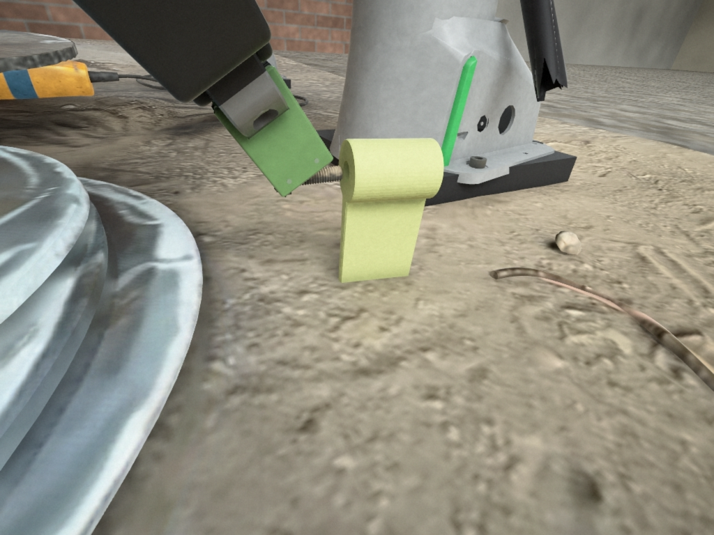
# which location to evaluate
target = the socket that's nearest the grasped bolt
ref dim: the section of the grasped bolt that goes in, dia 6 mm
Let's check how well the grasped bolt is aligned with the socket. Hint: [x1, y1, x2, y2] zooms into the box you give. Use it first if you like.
[280, 130, 380, 230]
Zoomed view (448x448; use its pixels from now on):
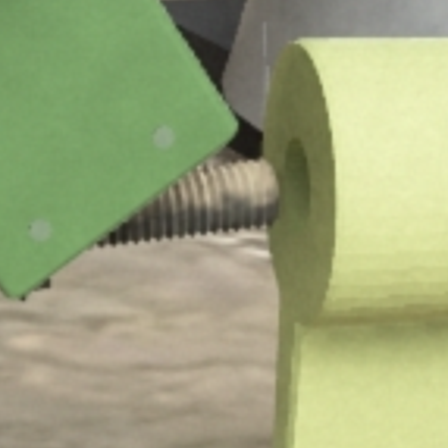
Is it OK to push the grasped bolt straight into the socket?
No. Swing the grasped bolt's rear end 5 degrees toward the top of the picture, pivoting on its leading end. Then slide it straight in.
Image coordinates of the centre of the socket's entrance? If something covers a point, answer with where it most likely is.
(296,187)
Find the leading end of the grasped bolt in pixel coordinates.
(271,192)
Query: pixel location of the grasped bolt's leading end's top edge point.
(267,156)
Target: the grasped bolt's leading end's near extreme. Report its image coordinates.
(280,191)
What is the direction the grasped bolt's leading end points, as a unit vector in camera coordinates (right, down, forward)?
[0.95, -0.18, 0.24]
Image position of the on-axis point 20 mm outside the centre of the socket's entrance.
(69,195)
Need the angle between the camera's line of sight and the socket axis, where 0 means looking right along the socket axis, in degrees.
74 degrees
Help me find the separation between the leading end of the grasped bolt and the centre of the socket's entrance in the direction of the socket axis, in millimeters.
2.2 mm
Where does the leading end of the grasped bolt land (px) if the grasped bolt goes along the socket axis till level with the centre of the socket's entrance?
(296,191)
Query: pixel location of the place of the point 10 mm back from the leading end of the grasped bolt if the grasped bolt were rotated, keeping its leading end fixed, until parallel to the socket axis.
(159,196)
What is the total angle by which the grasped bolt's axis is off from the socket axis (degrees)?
5 degrees
